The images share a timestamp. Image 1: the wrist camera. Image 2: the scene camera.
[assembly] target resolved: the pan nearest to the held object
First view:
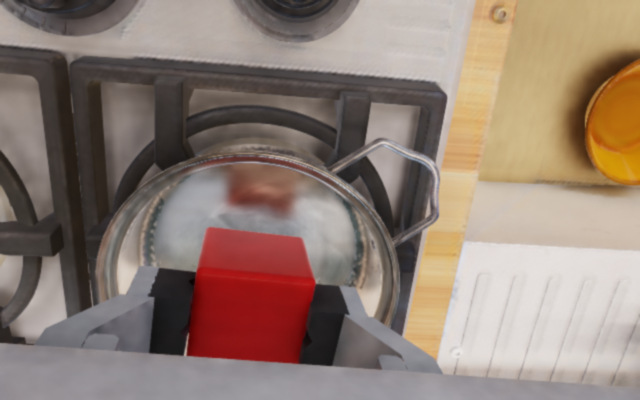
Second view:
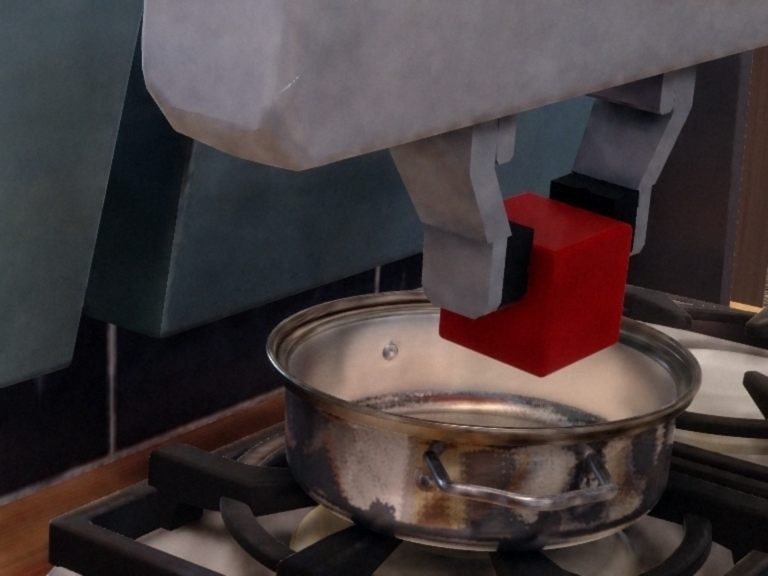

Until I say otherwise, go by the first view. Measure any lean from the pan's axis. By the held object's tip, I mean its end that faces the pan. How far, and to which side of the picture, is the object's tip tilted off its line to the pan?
4° to the left

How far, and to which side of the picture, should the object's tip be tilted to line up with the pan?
4° to the right

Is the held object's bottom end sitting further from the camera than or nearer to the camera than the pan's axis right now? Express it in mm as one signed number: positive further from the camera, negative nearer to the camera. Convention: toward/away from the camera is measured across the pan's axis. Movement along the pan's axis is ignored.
-10.9

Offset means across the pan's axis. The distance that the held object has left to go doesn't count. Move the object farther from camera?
Yes

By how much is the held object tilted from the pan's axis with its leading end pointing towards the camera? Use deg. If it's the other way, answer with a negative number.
-4

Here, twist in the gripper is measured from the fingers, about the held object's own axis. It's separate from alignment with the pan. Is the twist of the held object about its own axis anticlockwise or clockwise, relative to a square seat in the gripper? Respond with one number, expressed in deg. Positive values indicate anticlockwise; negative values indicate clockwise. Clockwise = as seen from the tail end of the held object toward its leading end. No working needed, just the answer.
0

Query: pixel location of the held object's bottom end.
[249, 274]

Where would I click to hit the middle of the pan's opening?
[251, 295]

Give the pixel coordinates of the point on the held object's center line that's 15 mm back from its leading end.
[249, 299]

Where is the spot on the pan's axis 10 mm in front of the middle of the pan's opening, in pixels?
[249, 314]

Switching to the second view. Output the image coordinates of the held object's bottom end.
[528, 341]

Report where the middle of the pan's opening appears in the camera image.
[483, 351]

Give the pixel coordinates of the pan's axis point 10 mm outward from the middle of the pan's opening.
[486, 309]

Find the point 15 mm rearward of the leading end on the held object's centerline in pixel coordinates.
[534, 279]

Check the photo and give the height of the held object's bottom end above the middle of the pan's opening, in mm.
4.8 mm

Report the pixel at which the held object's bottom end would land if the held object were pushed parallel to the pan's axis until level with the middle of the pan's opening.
[526, 361]

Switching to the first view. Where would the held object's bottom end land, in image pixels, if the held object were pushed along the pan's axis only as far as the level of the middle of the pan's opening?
[250, 266]

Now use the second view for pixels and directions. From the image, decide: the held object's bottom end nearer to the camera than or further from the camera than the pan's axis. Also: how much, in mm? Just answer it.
nearer, 4.8 mm

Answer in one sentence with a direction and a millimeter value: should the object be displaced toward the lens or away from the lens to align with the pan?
It should be displaced 4.8 mm away from the lens.

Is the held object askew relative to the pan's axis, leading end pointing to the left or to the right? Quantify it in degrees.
left, 1 degree
